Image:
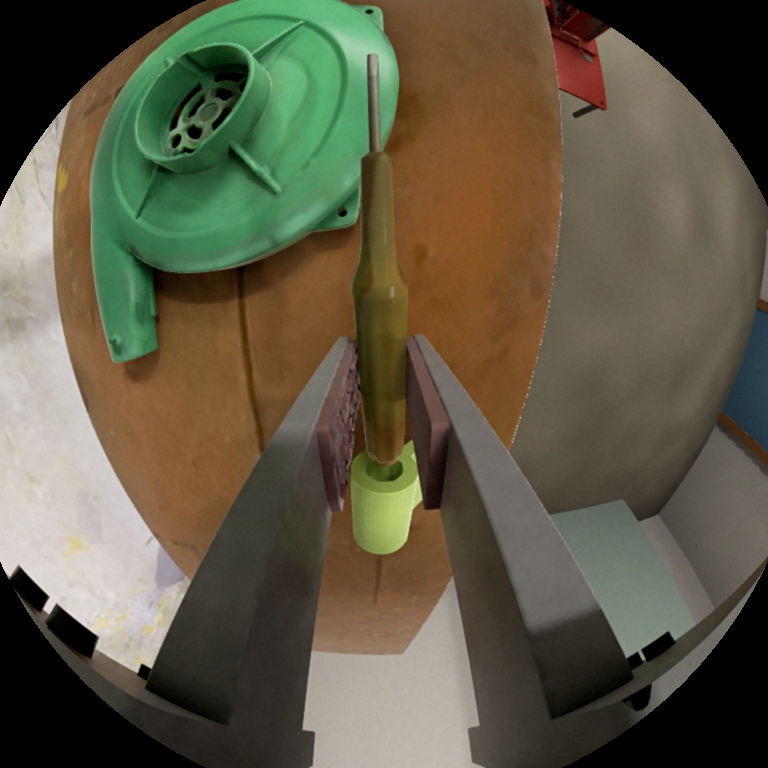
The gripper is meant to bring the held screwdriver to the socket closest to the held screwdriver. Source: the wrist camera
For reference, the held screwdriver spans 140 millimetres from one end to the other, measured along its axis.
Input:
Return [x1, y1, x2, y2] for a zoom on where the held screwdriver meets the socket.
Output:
[310, 390, 520, 600]
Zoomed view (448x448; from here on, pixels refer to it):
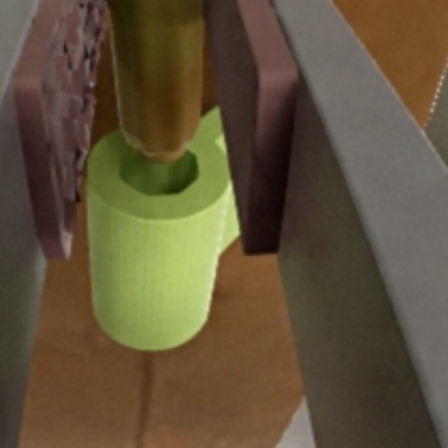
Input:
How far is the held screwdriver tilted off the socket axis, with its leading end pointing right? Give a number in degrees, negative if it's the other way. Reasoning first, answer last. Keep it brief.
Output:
Leading end at (160, 149)
20 mm back along its center line: (158, 69)
If it were straight, that would be at (165, 63)
The difference has a component of 7.2 px left
At about 5.86 px/mm, that's 7.2 / 5.86 = 1.2 mm
Its back end leans asin(1.2 / 20) = 3° that way, so its leading end points right
So: 3
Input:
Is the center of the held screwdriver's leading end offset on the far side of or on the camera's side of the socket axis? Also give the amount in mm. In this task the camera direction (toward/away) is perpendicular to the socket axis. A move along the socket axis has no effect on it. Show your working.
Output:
Leading end at (160, 149), socket at (158, 166)
Gap along the axis ≈ 8.1 mm
Pushed straight in, it lands at (158, 179)
Its miss has a component of 12.7 px towards the camera
Scale that way ≈ 3.46 px/mm
Offset = 12.7 / 3.46 = 3.7 mm
So: Camera's side, 3.7 mm
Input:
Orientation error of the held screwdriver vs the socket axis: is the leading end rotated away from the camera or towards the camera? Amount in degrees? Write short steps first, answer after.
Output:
Leading end at (160, 149)
20 mm back along its center line: (158, 69)
If it were straight, that would be at (165, 63)
The difference has a component of 5.7 px towards the camera
At about 3.35 px/mm, that's 5.7 / 3.35 = 1.7 mm
Its back end leans asin(1.7 / 20) = 5° that way, so its leading end points away from the camera
So: Away, 5 deg
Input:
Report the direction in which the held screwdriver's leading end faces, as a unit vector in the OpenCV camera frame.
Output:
[0.03, 0.84, 0.54]
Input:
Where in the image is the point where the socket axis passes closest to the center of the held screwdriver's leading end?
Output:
(160, 137)
